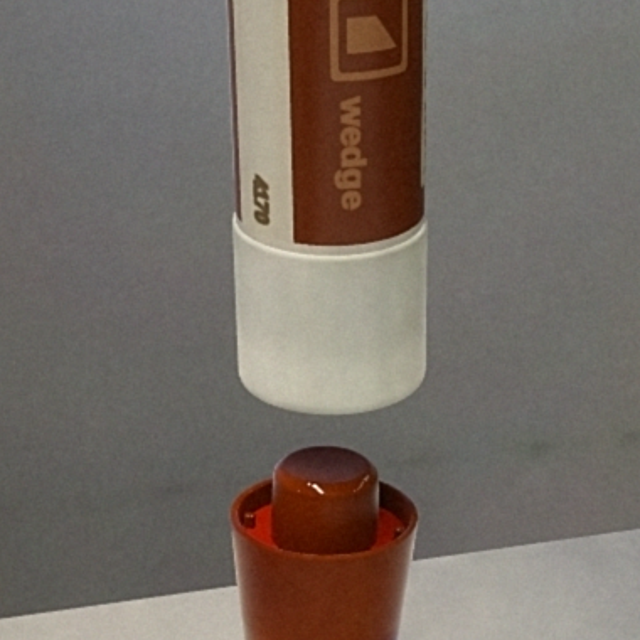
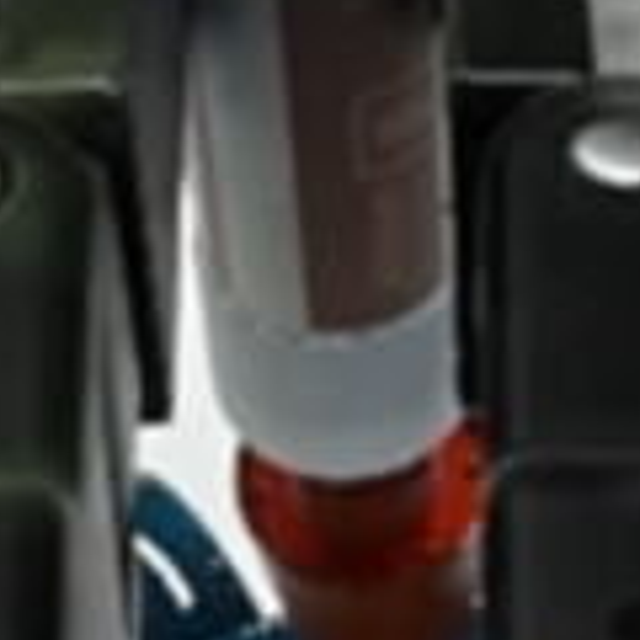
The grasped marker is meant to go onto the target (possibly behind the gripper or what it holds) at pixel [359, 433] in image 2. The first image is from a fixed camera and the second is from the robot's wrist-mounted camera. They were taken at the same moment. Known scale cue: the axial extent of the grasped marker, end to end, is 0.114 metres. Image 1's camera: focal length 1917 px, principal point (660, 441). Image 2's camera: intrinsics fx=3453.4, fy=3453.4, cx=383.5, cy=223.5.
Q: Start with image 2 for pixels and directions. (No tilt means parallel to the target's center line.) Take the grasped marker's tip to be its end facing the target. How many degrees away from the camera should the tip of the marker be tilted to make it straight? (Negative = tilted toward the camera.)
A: 3.7°
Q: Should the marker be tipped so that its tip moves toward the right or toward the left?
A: Its tip should move toward the right.
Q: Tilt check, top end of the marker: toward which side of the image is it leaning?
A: Right
